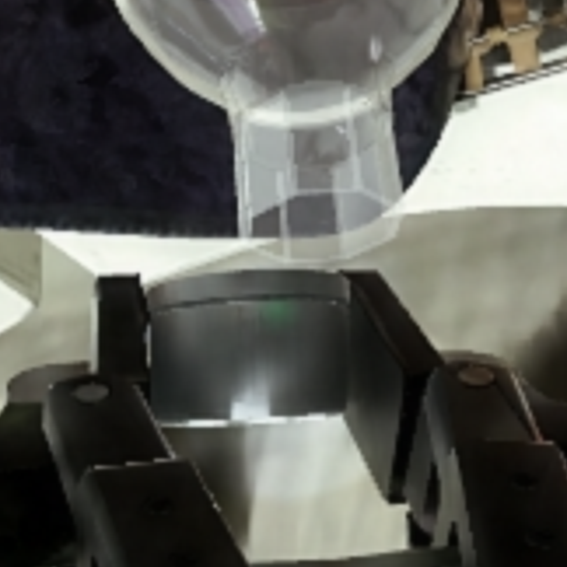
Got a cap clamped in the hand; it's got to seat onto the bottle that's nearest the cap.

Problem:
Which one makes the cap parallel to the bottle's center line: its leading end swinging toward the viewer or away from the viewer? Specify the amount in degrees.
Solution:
away, 15°
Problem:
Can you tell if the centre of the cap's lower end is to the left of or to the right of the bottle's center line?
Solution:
left
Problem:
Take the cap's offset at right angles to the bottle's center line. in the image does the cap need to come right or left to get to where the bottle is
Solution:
right
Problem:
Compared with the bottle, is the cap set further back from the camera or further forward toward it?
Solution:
Further back
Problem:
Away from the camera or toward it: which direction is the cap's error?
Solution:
Away from the camera.
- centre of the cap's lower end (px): [247, 286]
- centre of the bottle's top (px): [321, 228]
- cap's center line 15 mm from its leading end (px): [252, 384]
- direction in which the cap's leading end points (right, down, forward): [-0.03, -0.95, 0.30]
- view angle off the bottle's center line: 63°
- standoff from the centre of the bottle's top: 7 mm
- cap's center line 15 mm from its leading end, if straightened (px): [252, 379]
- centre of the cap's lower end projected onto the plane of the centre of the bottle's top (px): [244, 243]
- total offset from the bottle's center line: 12 mm
